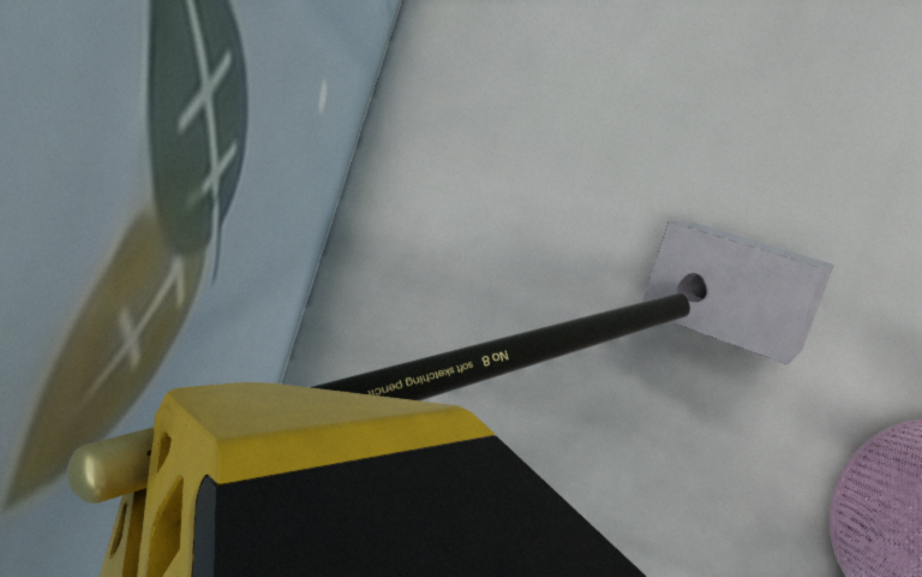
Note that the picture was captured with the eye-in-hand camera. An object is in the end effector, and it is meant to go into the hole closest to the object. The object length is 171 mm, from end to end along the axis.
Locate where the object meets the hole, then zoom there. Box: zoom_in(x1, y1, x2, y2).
zoom_in(590, 220, 740, 370)
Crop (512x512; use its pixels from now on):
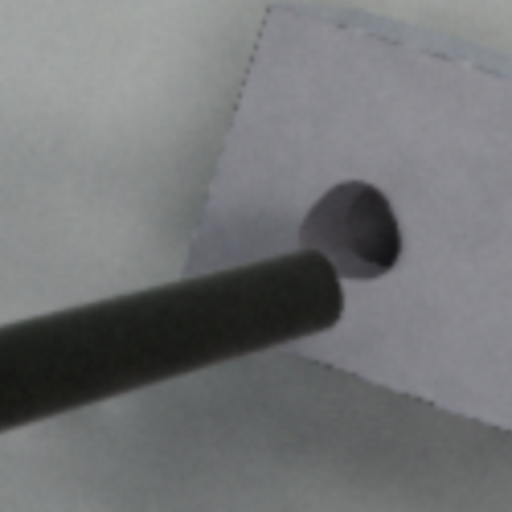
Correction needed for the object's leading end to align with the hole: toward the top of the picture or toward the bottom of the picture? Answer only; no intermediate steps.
up
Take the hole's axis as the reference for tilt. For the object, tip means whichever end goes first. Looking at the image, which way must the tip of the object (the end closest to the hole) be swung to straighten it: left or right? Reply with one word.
left
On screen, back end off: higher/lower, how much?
Lower, 3°
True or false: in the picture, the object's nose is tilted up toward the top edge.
True
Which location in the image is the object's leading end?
(303, 292)
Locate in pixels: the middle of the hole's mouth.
(350, 232)
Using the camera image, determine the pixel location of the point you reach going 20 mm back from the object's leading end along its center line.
(194, 323)
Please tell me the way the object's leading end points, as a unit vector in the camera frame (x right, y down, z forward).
[0.64, -0.11, 0.76]
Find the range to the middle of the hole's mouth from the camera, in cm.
26.2 cm
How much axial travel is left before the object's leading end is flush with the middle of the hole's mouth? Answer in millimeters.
Unclear from nearly end-on: probably 20 to 47 mm. A side view would help.
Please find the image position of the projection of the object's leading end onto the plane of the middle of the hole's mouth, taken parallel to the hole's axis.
(384, 269)
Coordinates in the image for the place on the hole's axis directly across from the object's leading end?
(266, 251)
